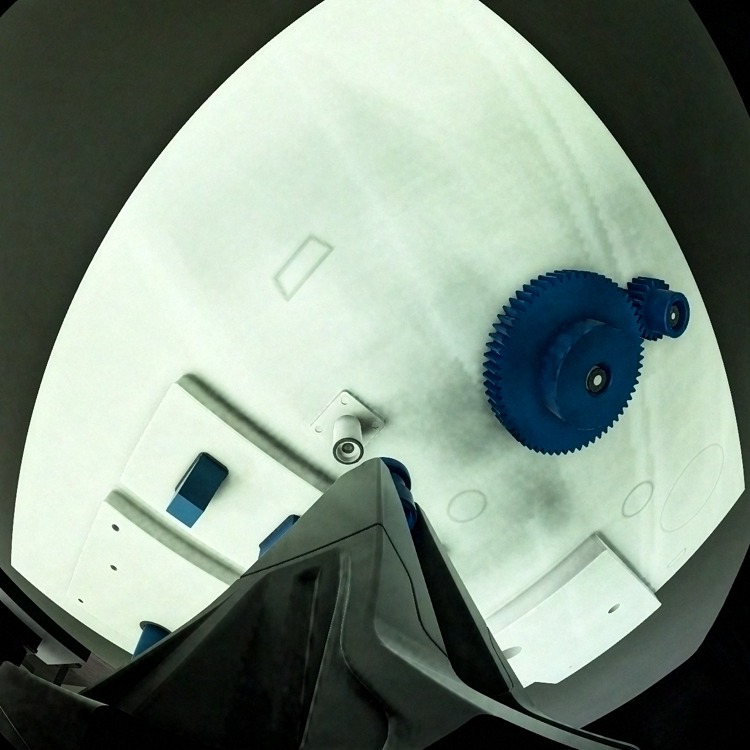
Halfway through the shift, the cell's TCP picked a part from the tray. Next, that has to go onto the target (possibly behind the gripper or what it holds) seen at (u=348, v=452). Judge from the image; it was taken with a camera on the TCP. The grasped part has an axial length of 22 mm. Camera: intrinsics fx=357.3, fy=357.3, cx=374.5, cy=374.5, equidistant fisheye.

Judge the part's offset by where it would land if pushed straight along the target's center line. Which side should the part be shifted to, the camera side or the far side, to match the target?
The camera side, 4 mm.
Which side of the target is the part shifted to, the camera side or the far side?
The far side, 4 mm.
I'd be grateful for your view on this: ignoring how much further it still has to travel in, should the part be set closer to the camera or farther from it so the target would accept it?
closer
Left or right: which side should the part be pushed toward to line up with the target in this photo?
left
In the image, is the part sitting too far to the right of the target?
Yes
